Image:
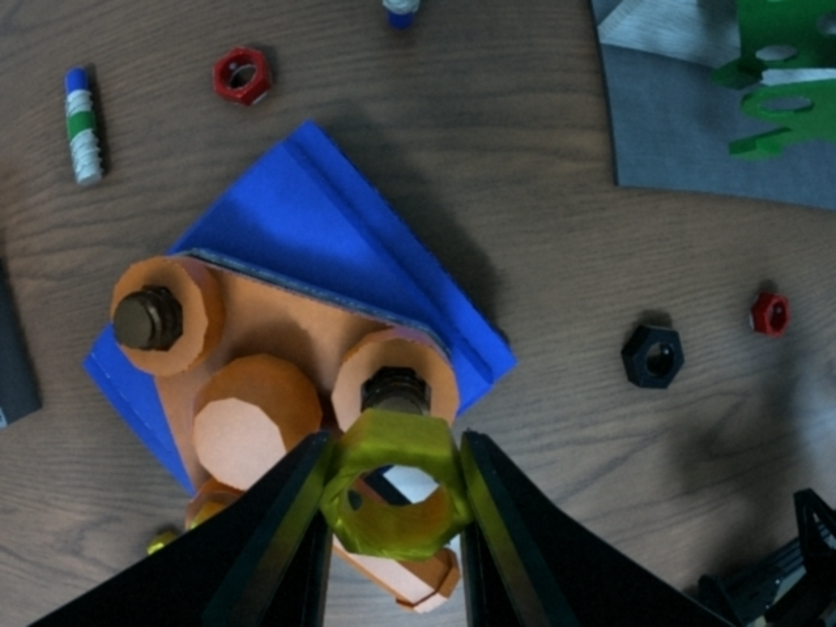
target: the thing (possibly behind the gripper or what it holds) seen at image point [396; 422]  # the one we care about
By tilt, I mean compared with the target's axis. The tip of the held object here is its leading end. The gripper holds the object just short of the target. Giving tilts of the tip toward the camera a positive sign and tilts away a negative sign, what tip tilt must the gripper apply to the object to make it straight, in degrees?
-6°

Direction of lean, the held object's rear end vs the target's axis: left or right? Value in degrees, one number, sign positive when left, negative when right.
2

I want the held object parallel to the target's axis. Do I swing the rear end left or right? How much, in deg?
right, 2°

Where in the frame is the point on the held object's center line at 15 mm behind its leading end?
(395, 508)

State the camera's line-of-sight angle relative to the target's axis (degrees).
22°

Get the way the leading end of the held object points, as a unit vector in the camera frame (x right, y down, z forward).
[-0.03, -0.23, 0.97]

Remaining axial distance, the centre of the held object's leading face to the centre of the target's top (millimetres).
28.1 mm

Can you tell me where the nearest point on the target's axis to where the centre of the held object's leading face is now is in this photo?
(397, 467)

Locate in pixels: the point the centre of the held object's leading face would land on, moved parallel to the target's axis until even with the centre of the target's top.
(396, 423)
